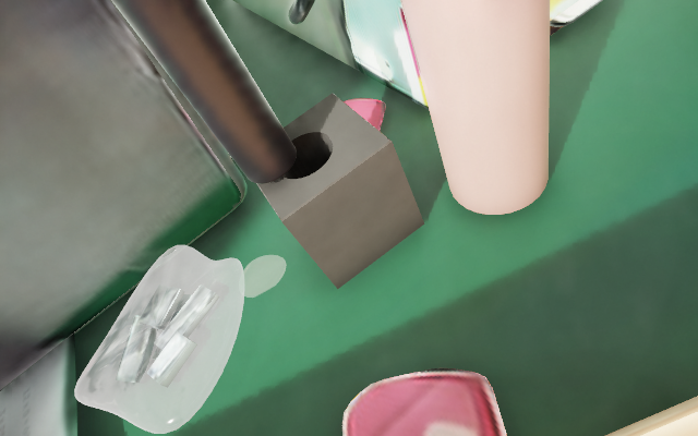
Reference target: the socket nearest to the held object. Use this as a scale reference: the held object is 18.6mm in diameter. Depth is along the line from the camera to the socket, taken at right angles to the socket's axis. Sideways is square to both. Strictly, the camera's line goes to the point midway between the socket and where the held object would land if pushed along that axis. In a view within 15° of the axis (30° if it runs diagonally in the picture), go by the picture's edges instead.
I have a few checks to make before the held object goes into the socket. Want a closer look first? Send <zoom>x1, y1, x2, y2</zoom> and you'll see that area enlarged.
<zoom>110, 0, 440, 330</zoom>
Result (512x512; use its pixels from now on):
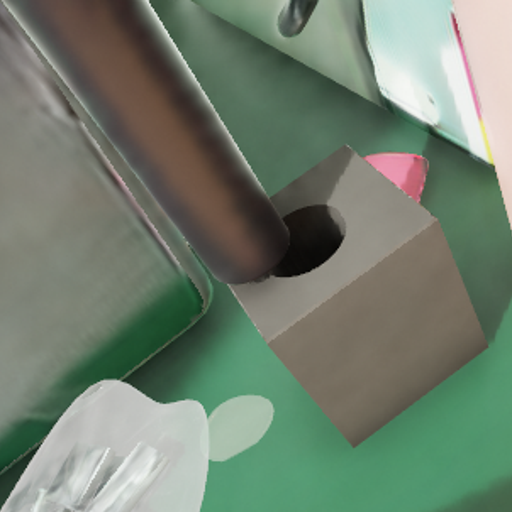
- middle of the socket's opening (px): (301, 239)
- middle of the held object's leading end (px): (252, 254)
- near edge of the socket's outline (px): (320, 265)
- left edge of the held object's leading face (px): (215, 278)
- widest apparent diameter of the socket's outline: 98 px
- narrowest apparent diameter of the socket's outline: 61 px
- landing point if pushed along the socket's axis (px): (256, 260)
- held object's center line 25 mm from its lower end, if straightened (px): (187, 166)
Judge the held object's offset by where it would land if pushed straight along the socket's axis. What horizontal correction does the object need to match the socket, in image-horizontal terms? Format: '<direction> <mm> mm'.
right 10.4 mm
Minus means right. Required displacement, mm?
-10.4 mm
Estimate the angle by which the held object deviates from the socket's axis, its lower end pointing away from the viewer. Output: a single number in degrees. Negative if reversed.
-4.7
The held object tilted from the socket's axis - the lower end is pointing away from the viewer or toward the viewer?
toward
